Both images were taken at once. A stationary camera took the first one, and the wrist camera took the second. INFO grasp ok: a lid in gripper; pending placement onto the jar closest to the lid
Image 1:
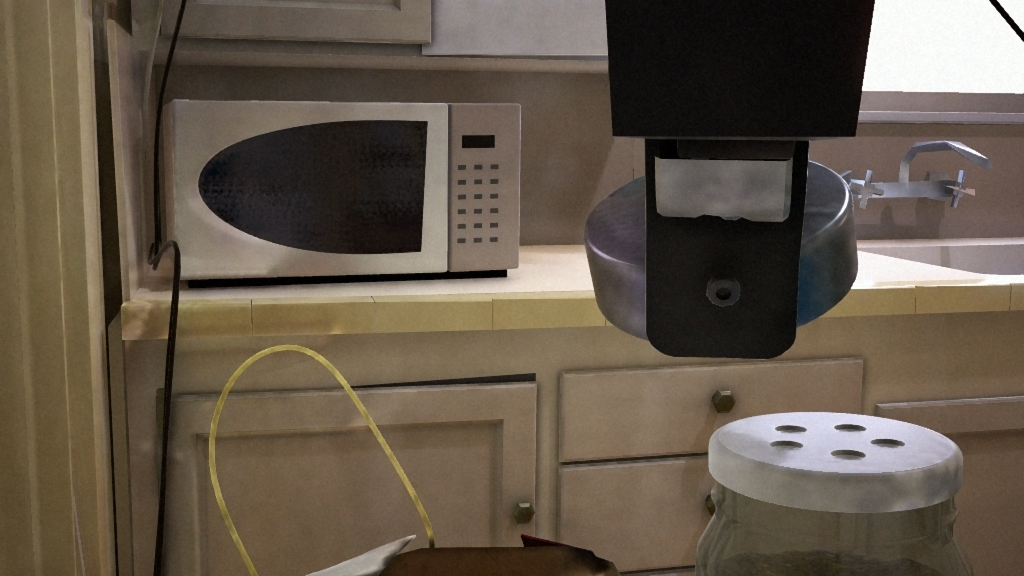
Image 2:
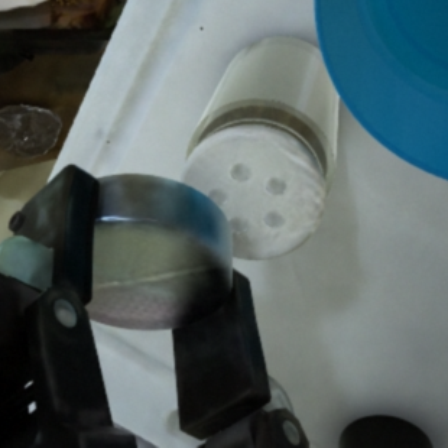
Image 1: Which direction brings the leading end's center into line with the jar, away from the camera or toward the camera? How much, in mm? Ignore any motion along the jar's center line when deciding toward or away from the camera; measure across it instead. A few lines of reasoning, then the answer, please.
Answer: Image 1: leading end at (723, 279), jar at (832, 439)
Image 2: leading end at (140, 234), jar at (248, 200)
Let g be the gap along the axis, d the offset away from image 1's camera, and s the offset to the right in image 1
s ≈ -17.8 mm
In image 1 it looks 26.4 mm out along the axis: 0.97 g + 0.26 d + 0.01 s = 26.4
In image 2 it looks -22.9 mm across the axis (right is positive): -0.78 d + 0.62 s = -22.9
Solving: g = 23.3 mm, d = 15.2 mm
=> Toward, 15.2 mm
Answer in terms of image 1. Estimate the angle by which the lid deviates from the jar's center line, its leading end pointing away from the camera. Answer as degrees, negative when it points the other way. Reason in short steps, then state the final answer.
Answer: If it were straight, the lid would be seen about 83° from end-on
It's seen about 62° from end-on
Its tail end leans 83 - 62 = 21° toward the camera, so its leading end points away from the camera
=> 21
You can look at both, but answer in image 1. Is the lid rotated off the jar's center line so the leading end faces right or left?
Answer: Right
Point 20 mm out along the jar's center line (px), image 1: (834, 314)
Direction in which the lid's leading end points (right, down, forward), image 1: [0.21, 0.87, 0.45]
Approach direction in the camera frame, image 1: [0.02, 0.99, 0.13]
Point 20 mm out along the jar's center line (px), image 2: (238, 238)
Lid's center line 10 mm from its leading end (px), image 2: (136, 267)
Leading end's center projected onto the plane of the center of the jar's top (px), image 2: (162, 191)
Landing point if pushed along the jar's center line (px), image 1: (723, 412)
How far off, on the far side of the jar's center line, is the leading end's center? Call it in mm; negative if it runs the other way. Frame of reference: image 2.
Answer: 7.4
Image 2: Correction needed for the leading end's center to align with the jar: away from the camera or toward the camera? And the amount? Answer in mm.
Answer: Toward, 7.4 mm
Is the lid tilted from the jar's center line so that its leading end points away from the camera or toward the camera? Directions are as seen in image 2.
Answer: Toward
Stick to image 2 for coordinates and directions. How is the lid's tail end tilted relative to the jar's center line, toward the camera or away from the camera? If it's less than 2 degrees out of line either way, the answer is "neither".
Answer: Away
